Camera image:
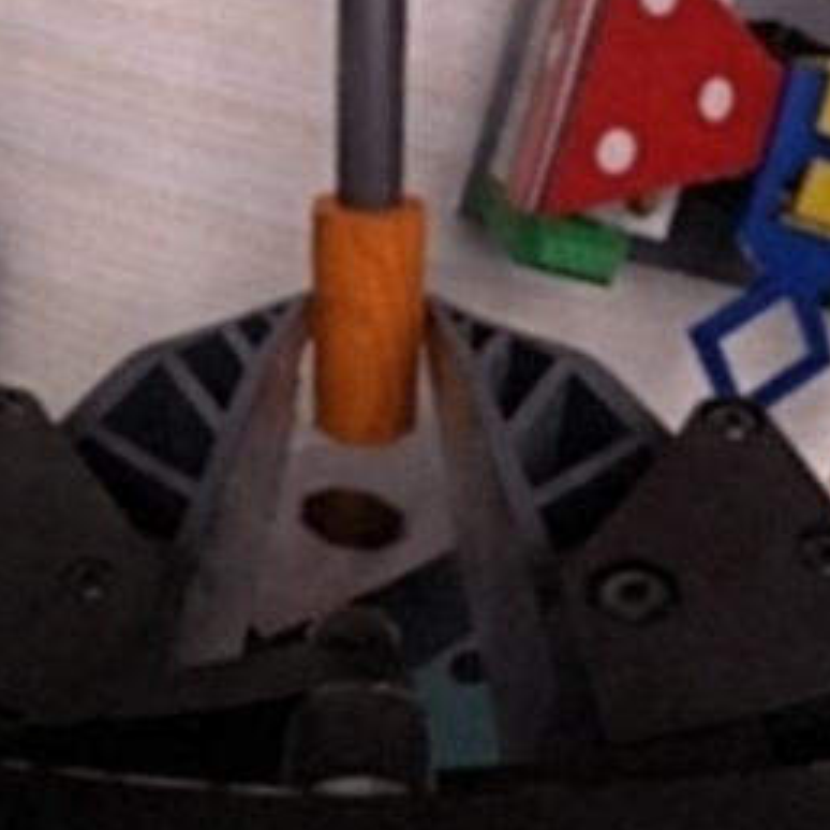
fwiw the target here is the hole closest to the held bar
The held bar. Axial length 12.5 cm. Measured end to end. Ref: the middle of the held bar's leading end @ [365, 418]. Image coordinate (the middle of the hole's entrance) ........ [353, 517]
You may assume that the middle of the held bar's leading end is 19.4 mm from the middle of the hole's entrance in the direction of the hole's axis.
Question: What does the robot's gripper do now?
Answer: Swing the held bar's rear end 10° right and 7° to the far side, pivoting on its leading end. Shift the held bar 2 mm right and 2 mm to the near side. Then push it straight in.
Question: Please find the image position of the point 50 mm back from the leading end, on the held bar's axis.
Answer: [370, 129]
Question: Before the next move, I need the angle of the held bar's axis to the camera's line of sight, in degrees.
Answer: 55°
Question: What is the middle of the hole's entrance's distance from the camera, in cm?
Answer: 13.5 cm
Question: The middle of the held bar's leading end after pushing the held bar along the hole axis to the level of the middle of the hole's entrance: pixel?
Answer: [343, 508]
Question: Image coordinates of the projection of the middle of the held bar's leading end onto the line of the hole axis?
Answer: [376, 427]
